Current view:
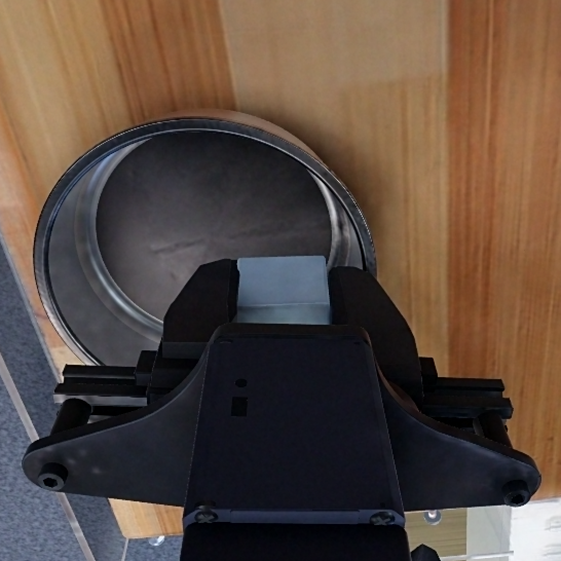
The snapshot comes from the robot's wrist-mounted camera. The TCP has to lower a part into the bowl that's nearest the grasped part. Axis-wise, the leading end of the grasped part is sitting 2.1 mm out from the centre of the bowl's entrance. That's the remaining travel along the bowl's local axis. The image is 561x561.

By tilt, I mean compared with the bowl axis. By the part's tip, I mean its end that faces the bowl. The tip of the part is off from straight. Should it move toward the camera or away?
away
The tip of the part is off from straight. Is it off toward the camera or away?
toward
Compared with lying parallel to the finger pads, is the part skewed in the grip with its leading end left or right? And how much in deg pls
0 deg
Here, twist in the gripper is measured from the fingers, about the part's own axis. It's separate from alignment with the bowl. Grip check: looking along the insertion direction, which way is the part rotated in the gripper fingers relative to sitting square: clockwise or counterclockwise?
Counterclockwise
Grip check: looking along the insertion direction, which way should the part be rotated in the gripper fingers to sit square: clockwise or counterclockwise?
Clockwise
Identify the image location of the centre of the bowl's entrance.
(206, 285)
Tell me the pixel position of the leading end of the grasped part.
(283, 292)
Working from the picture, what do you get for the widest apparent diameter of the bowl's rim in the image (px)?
319 px
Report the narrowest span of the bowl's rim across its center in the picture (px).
268 px
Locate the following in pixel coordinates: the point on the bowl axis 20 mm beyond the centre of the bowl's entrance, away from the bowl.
(199, 326)
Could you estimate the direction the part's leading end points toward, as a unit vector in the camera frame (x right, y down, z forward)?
[0.00, -0.56, 0.83]
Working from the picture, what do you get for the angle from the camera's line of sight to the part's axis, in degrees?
35 deg
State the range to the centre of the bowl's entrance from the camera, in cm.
18.9 cm
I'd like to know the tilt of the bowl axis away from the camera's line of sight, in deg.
32 deg
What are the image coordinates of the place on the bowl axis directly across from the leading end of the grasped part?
(205, 289)
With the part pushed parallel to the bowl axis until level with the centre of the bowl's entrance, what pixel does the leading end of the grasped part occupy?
(283, 288)
